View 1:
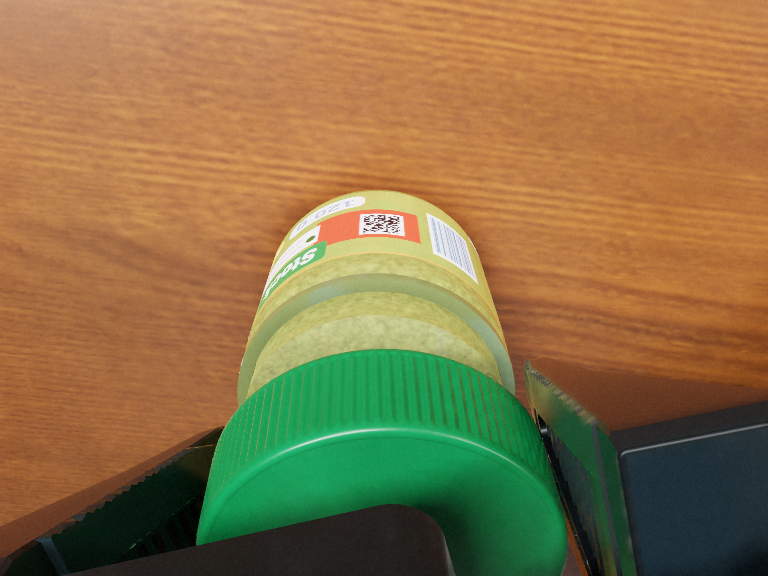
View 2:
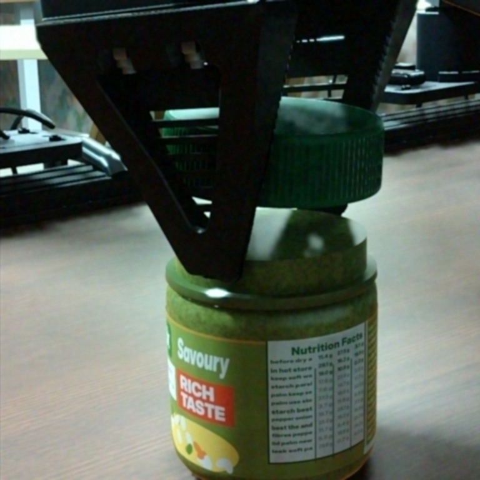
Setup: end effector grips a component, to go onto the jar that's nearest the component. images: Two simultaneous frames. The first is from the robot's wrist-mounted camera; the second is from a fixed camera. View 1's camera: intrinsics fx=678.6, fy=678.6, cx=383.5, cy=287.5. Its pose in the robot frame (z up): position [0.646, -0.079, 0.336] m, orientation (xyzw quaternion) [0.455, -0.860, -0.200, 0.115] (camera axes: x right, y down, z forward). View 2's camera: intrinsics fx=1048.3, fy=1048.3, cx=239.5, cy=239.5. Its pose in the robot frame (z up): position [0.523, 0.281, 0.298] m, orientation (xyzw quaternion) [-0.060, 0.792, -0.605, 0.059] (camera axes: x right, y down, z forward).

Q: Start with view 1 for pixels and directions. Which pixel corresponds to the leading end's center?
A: [380, 482]
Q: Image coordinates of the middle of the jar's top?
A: [376, 432]
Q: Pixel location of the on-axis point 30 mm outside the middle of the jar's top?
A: [377, 538]
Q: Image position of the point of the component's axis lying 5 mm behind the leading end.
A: [381, 502]
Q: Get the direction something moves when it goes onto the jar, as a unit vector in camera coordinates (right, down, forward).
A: [-0.02, -0.45, 0.89]
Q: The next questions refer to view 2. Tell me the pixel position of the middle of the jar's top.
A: [270, 231]
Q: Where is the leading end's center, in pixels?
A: [271, 180]
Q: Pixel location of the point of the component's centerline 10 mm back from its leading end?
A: [272, 147]
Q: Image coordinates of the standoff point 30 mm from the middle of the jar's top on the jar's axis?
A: [269, 133]
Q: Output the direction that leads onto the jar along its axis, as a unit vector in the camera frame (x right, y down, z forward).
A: [0.02, 0.96, 0.26]
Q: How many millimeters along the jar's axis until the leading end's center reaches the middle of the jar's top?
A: 15.9 mm
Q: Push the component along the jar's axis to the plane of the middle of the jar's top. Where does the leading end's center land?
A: [272, 230]
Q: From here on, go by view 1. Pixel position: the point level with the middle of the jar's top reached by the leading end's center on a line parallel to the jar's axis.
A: [379, 432]
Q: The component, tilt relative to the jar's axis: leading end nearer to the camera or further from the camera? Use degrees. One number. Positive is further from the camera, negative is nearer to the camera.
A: -3.5
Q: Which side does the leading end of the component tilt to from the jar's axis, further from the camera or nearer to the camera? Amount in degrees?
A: 3.5° nearer
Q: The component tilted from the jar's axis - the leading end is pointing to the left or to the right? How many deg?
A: 0.9° left
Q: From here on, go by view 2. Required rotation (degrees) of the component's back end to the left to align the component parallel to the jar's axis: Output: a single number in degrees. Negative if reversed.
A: 3.3
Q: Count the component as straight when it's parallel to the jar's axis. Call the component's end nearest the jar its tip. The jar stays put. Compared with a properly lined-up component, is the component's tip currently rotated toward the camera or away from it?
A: The tip is rotated 1.7° away from the camera.
